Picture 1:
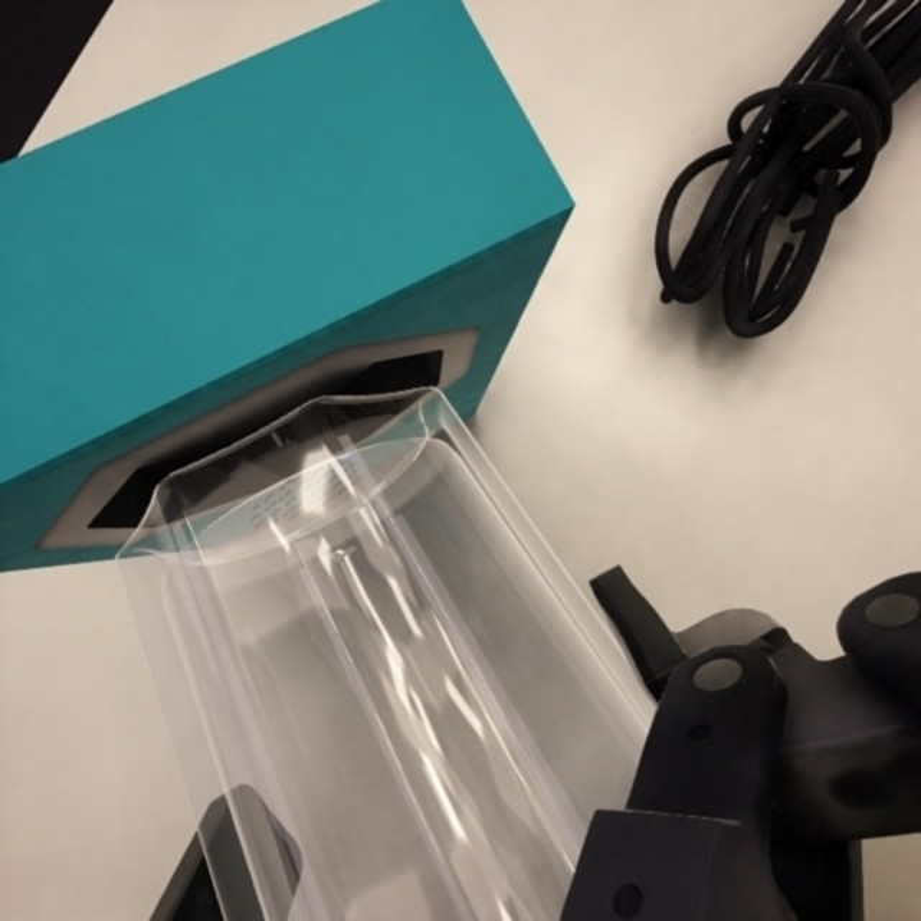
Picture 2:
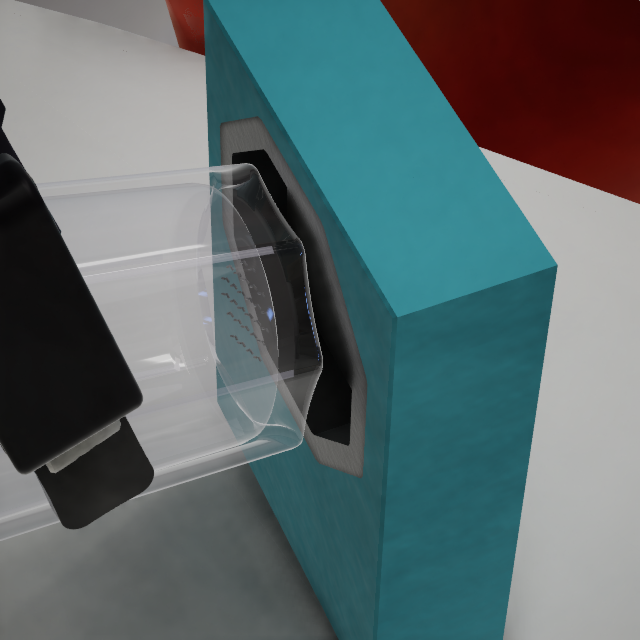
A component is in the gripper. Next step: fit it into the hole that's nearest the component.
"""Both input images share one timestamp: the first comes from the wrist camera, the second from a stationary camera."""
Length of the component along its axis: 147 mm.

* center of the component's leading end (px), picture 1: (299, 484)

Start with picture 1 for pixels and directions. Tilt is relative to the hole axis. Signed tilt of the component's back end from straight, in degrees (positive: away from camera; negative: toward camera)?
-11°

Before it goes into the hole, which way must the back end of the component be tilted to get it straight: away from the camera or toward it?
The back end must be tilted 11° away from the camera.
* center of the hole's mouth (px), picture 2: (289, 297)
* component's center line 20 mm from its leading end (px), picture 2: (176, 321)
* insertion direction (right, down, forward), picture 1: [-0.47, -0.88, 0.06]
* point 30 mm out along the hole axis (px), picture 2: (168, 335)

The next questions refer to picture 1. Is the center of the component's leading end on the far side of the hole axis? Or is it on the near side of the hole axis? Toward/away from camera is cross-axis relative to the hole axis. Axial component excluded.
far side

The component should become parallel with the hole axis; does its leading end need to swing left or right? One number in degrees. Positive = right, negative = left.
0
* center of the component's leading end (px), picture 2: (255, 305)
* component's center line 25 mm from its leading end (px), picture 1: (355, 594)
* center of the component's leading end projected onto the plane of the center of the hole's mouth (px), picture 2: (287, 295)
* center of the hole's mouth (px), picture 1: (287, 446)
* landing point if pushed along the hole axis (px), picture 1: (282, 450)
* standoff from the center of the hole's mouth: 0.0079 m
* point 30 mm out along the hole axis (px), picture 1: (355, 579)
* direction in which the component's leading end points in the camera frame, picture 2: [0.89, -0.18, 0.42]
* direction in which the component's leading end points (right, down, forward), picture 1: [-0.49, -0.84, 0.25]
